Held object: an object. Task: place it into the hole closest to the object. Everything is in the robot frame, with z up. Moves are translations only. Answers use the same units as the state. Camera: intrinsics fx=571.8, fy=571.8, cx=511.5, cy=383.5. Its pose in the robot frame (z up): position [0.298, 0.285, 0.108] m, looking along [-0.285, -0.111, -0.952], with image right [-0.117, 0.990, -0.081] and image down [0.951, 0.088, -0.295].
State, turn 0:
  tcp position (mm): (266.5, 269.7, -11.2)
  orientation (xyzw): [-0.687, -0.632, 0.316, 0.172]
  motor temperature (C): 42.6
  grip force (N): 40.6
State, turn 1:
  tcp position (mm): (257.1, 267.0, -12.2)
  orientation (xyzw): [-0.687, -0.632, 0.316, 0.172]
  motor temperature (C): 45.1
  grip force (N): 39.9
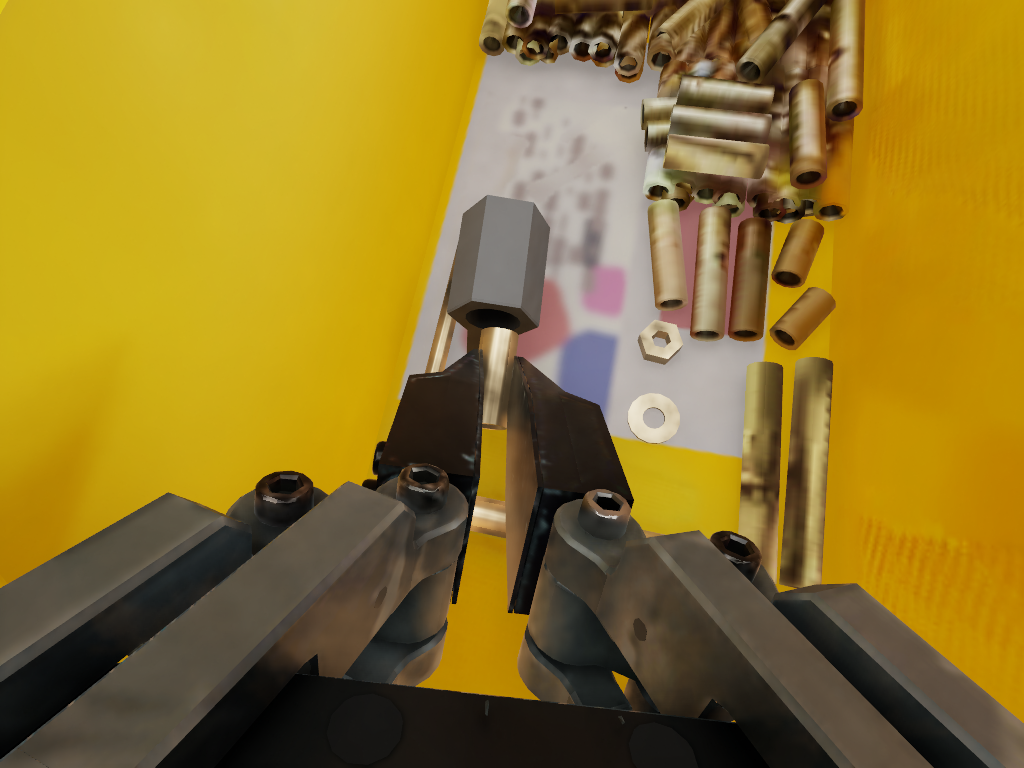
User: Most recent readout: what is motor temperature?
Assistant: 45.1 C
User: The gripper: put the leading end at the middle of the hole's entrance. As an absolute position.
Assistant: (254.1, 265.1, -12.1)
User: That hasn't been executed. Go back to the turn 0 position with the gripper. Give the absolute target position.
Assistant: (266.5, 269.7, -11.2)
